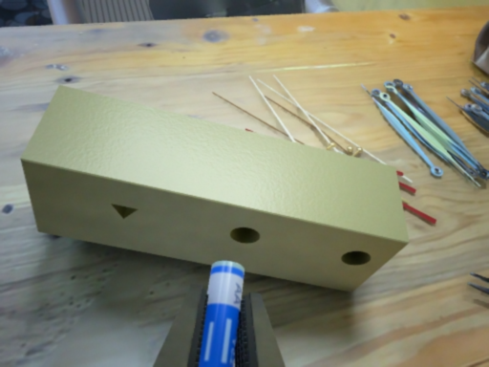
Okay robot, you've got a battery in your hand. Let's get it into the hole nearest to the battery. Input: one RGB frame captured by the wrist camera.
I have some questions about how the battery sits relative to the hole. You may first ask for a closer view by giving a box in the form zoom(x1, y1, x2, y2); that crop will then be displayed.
zoom(120, 67, 420, 367)
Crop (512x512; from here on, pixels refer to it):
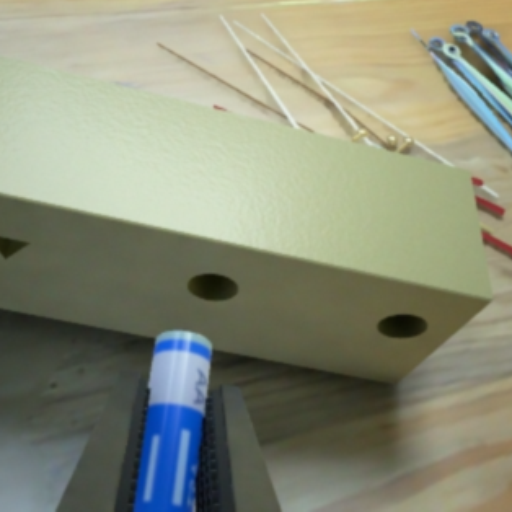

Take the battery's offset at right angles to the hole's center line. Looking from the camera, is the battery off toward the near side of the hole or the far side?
Near side

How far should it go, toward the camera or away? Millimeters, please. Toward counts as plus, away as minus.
-16 mm

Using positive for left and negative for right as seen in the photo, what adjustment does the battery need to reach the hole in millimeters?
-6 mm

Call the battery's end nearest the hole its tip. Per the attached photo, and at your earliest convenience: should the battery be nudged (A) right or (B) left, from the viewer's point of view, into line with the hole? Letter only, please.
A

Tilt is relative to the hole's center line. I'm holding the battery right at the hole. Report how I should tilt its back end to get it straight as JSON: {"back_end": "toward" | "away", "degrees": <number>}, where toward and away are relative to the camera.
{"back_end": "toward", "degrees": 4.2}

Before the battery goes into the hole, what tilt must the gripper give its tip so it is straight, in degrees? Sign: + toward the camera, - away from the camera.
-4.2°
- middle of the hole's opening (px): (212, 287)
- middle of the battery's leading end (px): (184, 341)
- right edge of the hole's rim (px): (238, 290)
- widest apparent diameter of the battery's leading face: 56 px
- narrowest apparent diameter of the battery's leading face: 22 px
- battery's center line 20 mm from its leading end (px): (173, 421)
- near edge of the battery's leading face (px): (184, 329)
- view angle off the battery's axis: 67.3 degrees
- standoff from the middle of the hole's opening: 26 mm
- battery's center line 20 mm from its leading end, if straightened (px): (175, 419)
